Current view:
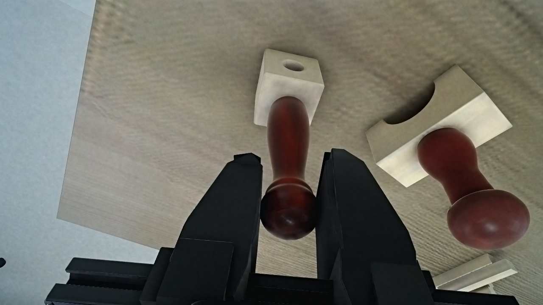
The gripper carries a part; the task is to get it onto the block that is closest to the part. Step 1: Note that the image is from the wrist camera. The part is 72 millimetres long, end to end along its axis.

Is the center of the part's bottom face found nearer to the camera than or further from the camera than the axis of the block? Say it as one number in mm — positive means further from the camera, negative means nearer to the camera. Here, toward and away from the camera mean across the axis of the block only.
2
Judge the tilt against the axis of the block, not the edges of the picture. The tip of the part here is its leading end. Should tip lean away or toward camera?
toward
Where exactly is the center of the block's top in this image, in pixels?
(287, 106)
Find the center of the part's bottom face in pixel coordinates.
(287, 112)
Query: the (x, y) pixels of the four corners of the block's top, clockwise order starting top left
(264, 73), (325, 86), (307, 135), (253, 125)
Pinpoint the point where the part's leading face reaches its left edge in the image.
(269, 112)
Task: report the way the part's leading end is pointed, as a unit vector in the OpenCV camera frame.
[0.04, -0.60, 0.80]
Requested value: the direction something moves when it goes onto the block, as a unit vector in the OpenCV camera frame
[0.03, -0.65, 0.76]
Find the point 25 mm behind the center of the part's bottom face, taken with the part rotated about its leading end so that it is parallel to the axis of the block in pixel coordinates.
(288, 145)
